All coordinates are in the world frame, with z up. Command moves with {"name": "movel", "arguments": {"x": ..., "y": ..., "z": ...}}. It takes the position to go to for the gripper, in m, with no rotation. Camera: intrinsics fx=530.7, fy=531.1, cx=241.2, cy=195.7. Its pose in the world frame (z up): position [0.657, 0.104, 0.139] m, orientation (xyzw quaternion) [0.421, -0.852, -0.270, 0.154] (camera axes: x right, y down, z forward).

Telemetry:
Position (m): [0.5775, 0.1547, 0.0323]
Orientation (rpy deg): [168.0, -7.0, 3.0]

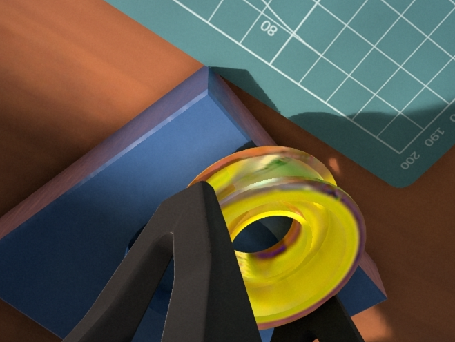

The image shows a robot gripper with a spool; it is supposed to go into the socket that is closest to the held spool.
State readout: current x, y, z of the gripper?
[0.5775, 0.1547, 0.0323]
